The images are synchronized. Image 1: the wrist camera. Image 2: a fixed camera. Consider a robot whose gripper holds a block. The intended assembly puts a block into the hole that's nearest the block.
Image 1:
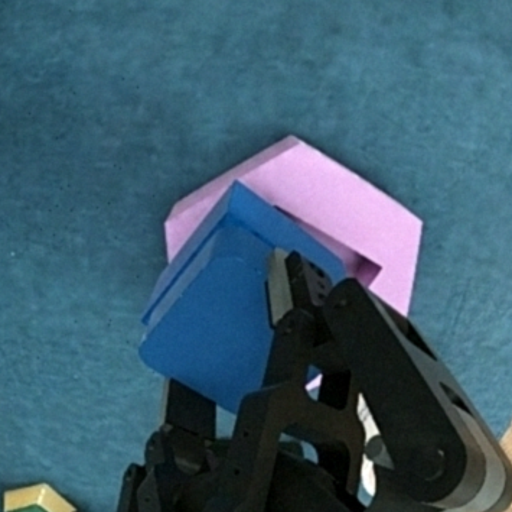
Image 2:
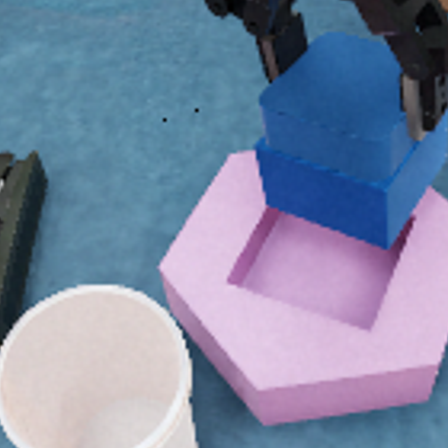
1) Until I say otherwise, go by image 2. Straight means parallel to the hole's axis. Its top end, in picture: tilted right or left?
left
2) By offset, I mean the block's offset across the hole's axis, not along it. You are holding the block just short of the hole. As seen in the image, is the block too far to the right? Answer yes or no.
Yes
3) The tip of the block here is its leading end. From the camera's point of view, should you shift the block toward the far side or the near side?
The near side
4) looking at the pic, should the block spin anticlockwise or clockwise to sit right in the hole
anticlockwise
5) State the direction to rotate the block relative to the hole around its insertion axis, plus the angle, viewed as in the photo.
counterclockwise, 8°
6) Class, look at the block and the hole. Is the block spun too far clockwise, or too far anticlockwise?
clockwise
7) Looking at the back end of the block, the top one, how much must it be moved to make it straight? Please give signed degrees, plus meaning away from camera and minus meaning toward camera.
-3°
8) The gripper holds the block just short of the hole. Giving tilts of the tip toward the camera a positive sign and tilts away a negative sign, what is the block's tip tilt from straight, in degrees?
+3°
